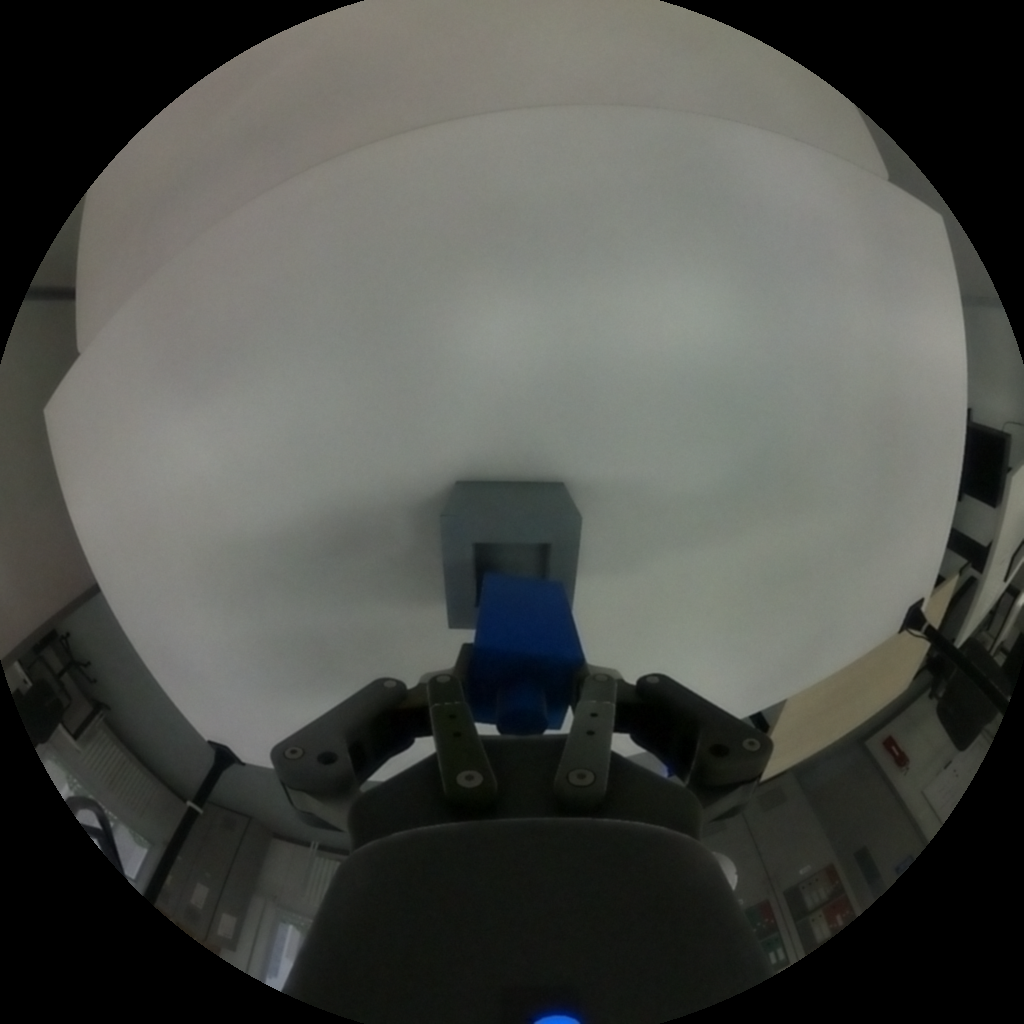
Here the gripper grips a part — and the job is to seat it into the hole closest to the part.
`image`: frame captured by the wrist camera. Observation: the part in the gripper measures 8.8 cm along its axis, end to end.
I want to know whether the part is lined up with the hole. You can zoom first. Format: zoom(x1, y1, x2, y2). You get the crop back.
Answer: zoom(390, 510, 680, 800)
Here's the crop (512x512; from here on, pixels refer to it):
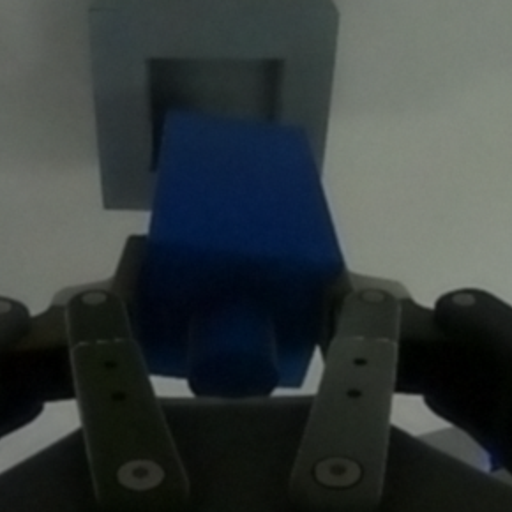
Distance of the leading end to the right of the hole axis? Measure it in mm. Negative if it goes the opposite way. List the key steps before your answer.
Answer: Leading end at [226, 178], hole at [214, 118]
Gap along the axis ≈ 39.1 mm
Pushed straight in, it lands at [223, 118]
Its miss has a component of 9.1 px to the right
Scale that way ≈ 2.63 px/mm
Offset = 9.1 / 2.63 = 3.5 mm
Final answer: 3.5
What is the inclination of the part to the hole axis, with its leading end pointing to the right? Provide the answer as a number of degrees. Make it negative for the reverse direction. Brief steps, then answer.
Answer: Leading end at [226, 178]
50 mm back along its center line: [229, 273]
If it were straight, that would be at [232, 287]
The difference has a component of 2.6 px to the left
At about 3.82 px/mm, that's 2.6 / 3.82 = 0.7 mm
Its tail end leans asin(0.7 / 50) = 1° that way, so its leading end points to the right
Final answer: 1
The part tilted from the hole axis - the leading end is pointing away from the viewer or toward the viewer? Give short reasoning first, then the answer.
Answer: Leading end at [226, 178]
50 mm back along its center line: [229, 273]
If it were straight, that would be at [232, 287]
The difference has a component of 12.7 px toward the viewer
At about 2.61 px/mm, that's 12.7 / 2.61 = 4.9 mm
Its tail end leans asin(4.9 / 50) = 6° that way, so its leading end points away from the viewer
Final answer: away
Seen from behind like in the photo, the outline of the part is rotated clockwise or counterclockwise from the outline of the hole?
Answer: clockwise
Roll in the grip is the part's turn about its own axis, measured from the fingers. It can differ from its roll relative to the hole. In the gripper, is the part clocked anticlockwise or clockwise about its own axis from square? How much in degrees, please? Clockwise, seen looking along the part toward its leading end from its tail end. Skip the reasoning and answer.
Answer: clockwise, 9°
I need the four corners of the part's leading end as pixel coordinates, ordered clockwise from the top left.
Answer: [167, 108], [306, 127], [279, 239], [151, 224]
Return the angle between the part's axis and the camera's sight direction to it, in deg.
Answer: 31°
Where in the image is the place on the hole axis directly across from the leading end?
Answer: [216, 179]
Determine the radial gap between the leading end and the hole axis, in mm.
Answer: 3.5 mm
